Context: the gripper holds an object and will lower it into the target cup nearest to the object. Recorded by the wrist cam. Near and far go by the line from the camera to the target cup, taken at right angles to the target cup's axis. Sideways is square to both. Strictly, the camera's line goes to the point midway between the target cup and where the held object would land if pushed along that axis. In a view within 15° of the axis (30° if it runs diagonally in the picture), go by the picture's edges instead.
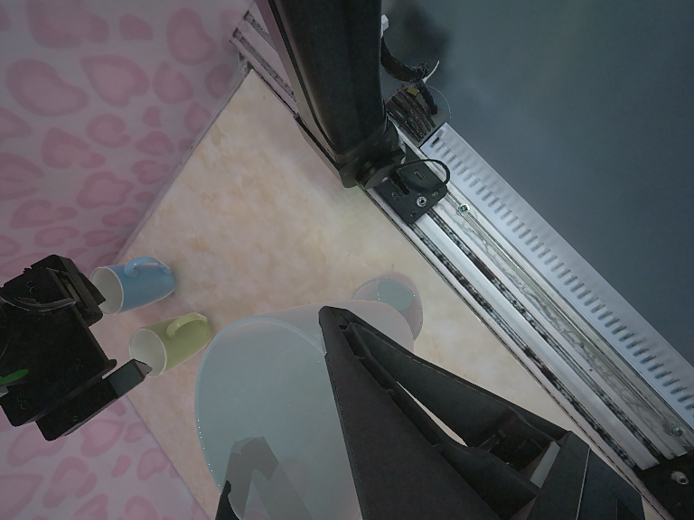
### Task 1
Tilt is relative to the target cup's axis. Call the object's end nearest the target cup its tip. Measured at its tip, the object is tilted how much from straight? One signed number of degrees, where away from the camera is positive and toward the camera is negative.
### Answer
+2°

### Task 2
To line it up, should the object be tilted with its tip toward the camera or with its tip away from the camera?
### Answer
Tilt it 2° with its tip toward the camera.

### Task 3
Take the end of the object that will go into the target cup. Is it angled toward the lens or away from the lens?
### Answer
Away from the lens

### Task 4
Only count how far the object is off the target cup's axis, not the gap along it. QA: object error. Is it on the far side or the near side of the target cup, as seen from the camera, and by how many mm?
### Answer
Near side, 10.8 mm

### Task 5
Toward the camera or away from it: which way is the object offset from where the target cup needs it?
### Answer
Toward

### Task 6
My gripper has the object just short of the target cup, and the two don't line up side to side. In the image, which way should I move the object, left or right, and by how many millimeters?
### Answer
Left, 2.2 mm

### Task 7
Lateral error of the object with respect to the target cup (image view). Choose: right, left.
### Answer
Right

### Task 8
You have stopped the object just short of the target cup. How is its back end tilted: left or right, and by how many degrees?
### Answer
Left, 10°

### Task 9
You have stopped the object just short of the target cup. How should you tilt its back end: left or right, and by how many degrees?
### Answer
Right, 10°

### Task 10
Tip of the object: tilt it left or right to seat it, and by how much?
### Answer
Left by 10°
